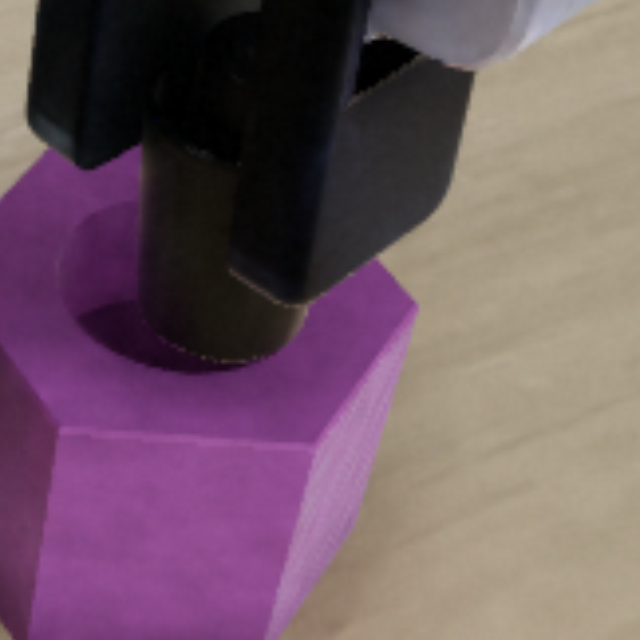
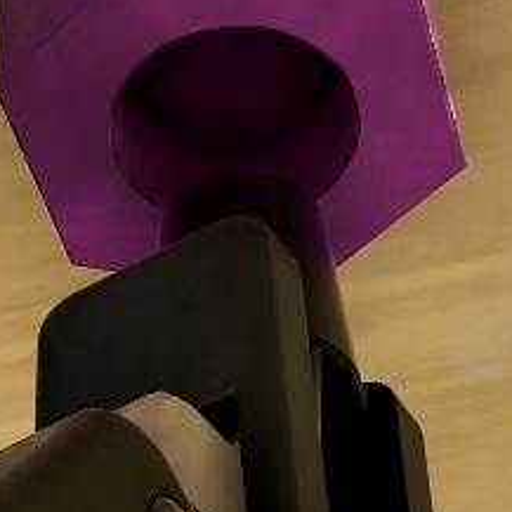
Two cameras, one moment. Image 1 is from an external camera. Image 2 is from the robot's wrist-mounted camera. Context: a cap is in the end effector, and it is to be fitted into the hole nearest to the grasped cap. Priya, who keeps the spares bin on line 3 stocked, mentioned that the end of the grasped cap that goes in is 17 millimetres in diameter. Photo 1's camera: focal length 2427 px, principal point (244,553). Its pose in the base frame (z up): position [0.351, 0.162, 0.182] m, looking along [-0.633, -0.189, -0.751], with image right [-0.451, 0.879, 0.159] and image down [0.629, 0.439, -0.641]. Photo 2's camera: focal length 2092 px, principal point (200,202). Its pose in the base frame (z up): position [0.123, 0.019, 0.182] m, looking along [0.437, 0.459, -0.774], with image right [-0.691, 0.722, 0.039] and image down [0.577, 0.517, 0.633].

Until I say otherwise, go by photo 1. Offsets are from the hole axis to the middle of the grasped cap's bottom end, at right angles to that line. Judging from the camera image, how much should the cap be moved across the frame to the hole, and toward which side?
4 mm toward the left
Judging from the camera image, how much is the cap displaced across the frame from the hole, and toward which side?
4 mm toward the right
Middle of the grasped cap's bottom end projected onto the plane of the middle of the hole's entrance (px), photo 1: (211,343)
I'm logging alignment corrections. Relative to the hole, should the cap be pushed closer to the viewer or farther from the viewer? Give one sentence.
It should be pushed farther from the viewer.
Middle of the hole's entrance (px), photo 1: (181,282)
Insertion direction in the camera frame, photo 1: [-0.16, 0.64, 0.75]
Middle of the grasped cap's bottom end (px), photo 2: (243,232)
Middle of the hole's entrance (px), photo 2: (234,130)
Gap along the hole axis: 5 mm
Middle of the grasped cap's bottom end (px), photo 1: (219,300)
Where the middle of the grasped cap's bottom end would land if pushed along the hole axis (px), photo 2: (240,196)
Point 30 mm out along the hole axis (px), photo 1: (232,15)
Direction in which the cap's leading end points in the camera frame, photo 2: [-0.03, -0.64, 0.77]
